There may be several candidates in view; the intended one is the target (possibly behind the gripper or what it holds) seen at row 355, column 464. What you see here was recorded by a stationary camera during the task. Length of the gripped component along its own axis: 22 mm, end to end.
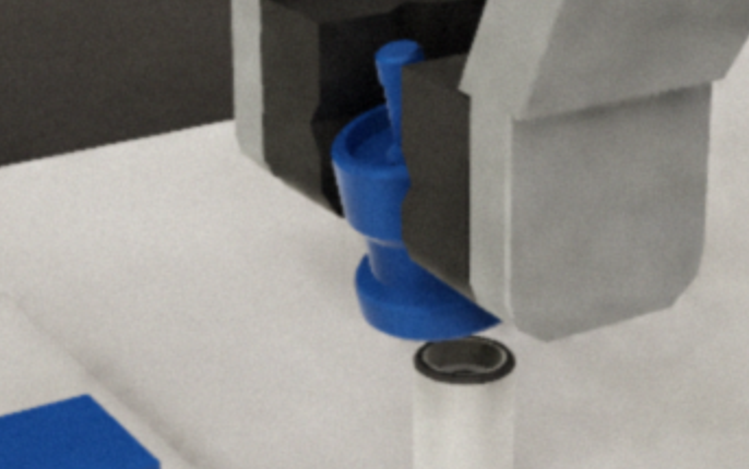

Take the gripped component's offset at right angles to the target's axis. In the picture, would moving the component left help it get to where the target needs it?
No
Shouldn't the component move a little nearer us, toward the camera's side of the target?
No
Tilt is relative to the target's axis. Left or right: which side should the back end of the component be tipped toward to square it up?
Right
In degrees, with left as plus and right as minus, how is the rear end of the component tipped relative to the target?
+11°
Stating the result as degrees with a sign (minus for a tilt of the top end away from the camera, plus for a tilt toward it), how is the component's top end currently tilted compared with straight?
+6°
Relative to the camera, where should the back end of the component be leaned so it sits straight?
Away from the camera
